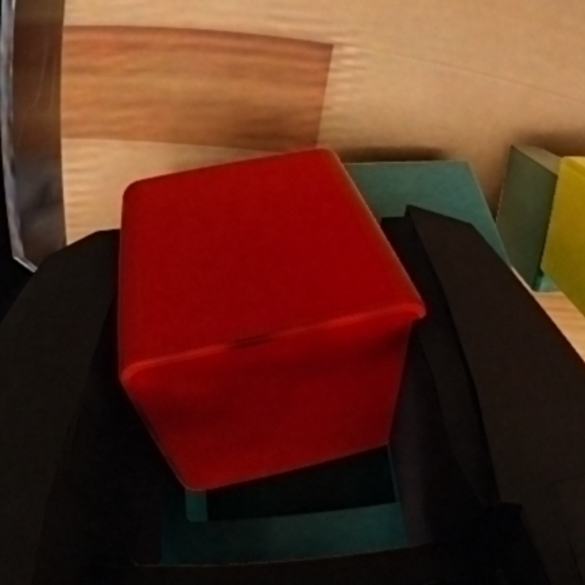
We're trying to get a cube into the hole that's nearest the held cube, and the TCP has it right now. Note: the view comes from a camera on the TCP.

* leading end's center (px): [269, 382]
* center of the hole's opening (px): [291, 404]
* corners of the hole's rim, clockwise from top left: [185, 316], [380, 301], [417, 499], [186, 521]
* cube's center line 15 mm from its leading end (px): [258, 315]
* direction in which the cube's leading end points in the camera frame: [-0.02, 0.70, 0.72]
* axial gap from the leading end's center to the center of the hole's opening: 5.3 mm
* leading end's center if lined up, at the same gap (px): [290, 392]
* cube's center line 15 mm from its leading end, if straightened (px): [261, 335]

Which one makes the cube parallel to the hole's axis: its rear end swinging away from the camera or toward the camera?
toward

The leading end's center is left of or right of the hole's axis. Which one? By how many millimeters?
2.8 mm left

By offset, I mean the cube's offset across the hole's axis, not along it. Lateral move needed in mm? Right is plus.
2.8 mm

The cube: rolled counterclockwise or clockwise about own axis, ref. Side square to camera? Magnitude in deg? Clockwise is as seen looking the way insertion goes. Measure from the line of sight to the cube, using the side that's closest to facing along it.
5° counterclockwise

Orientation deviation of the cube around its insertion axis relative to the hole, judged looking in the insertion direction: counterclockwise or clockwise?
counterclockwise

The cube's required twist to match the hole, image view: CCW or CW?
CW

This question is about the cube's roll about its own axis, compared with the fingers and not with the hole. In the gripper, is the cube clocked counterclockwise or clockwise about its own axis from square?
counterclockwise

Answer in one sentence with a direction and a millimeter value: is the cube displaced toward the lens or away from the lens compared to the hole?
It is displaced 1.9 mm away from the lens.

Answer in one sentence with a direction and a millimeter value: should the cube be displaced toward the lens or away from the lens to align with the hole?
It should be displaced 1.9 mm toward the lens.
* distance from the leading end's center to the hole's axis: 3.4 mm
